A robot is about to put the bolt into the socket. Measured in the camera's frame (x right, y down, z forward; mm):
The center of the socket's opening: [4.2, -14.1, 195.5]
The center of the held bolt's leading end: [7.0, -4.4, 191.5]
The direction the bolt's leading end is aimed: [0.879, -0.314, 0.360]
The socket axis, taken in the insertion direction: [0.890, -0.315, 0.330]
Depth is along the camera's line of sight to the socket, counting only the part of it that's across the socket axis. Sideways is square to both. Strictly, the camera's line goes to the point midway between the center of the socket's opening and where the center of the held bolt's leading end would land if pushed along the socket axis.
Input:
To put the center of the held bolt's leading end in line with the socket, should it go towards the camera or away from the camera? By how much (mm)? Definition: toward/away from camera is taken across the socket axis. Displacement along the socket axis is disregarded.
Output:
4.0 mm away
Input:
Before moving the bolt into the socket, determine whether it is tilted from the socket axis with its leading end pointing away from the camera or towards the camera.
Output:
Away
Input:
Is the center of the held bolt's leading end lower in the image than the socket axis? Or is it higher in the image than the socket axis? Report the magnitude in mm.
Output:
9.9 mm lower
